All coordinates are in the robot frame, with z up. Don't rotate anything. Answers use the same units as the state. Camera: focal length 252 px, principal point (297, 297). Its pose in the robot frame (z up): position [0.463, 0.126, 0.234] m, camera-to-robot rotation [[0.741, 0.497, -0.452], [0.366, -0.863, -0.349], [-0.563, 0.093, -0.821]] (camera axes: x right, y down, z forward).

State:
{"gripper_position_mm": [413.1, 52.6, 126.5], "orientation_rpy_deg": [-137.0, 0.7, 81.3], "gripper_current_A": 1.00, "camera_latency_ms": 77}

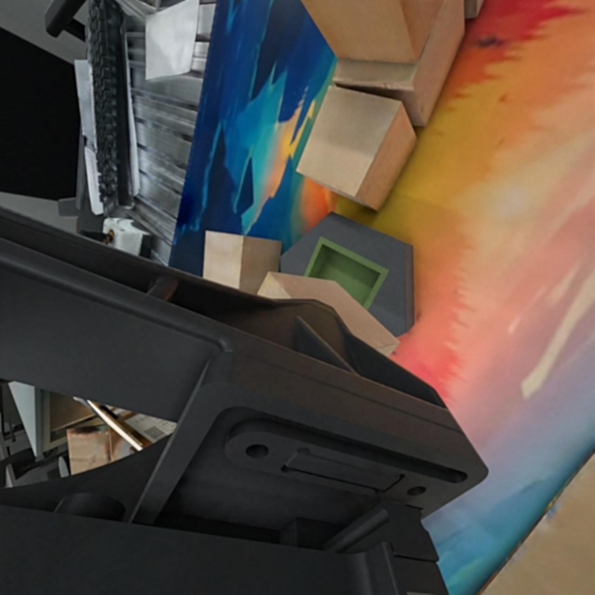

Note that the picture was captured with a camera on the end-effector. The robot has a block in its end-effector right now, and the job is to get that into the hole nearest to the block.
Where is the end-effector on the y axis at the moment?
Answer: 52.6
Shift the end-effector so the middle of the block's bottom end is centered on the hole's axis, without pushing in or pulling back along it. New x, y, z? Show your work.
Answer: Now at [413.1, 52.6, 126.5]
Move by [-39.0, 15.0, 0.0]
x: 413.1 - 39.0 = 374.1
y: 52.6 + 15.0 = 67.6
z: 126.5 + 0.0 = 126.5
Final answer: [374.1, 67.6, 126.5]
